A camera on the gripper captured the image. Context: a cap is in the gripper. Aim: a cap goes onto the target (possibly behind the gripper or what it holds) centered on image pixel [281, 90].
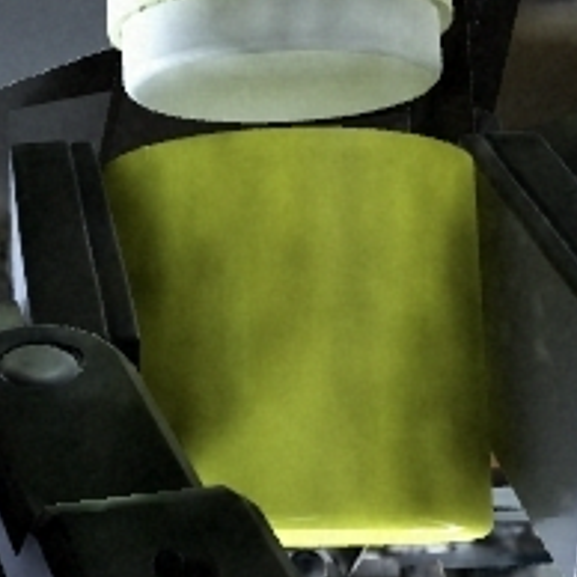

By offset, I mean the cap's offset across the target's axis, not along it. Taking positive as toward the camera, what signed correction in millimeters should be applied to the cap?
+7.9 mm
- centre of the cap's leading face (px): x=284, y=170
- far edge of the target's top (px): x=282, y=125
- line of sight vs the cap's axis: 77°
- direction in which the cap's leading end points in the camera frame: [0.00, -0.97, 0.24]
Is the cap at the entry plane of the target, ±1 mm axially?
no
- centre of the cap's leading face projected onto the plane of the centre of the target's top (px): x=281, y=113
